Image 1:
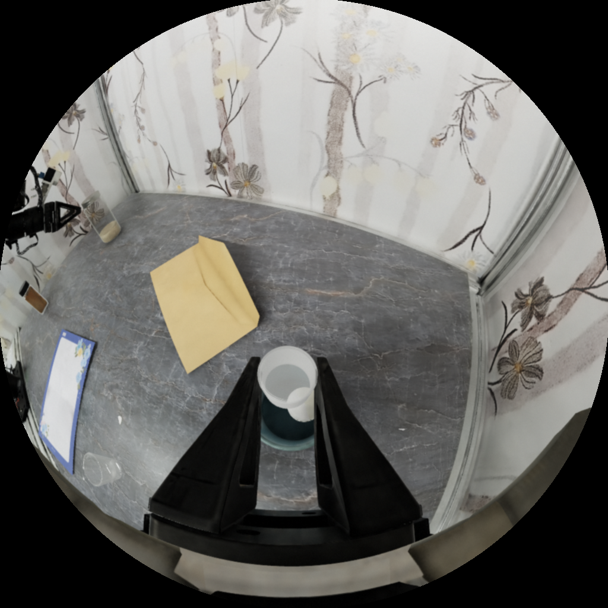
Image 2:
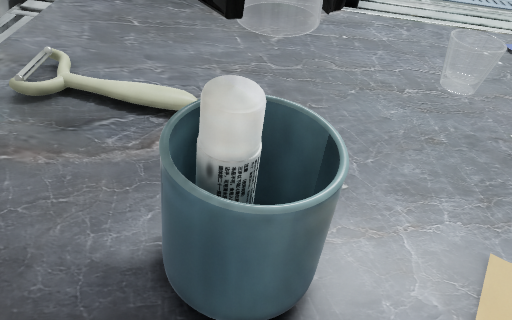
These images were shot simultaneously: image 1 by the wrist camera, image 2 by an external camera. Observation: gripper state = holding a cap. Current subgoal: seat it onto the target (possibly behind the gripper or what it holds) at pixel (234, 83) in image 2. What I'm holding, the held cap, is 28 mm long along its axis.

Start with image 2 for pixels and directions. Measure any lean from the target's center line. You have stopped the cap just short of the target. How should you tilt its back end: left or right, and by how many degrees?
Right, 3°
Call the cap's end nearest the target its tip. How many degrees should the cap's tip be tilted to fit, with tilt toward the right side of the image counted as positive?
-3°
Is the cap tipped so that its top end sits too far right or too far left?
left
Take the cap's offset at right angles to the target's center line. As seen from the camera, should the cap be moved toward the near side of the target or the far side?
far
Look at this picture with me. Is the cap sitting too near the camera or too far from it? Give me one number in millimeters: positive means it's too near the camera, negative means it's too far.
+5 mm
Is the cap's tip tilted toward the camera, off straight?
No.
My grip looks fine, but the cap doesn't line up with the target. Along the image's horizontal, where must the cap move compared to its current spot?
To the left of it.
